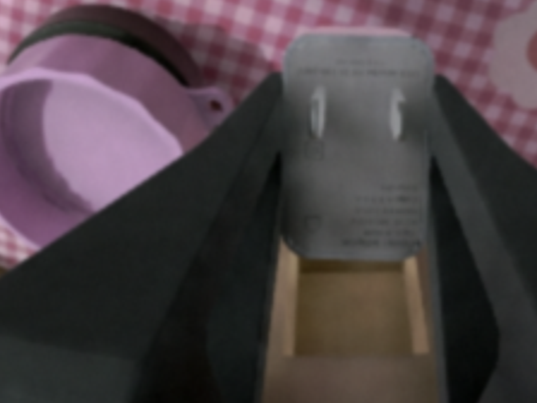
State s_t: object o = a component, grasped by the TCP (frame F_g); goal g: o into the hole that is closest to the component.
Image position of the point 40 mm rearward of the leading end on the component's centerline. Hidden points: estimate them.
(358, 31)

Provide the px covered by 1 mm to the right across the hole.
4.5

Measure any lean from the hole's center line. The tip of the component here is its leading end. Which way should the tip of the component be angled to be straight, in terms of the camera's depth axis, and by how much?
Away from the camera, 22.2°

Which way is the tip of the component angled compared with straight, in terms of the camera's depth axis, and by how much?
Toward the camera, 22.2°

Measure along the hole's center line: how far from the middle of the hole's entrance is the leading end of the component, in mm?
16.3 mm

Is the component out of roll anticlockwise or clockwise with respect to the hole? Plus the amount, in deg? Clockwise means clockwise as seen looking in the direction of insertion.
Clockwise, 1.9°

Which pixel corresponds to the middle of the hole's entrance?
(353, 274)

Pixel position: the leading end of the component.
(354, 221)

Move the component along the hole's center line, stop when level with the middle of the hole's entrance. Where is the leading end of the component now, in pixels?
(353, 274)

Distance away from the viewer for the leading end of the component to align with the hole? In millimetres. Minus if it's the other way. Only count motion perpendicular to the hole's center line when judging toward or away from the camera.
-0.1

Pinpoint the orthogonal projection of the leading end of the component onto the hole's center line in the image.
(353, 221)

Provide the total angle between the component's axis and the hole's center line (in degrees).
22.2°
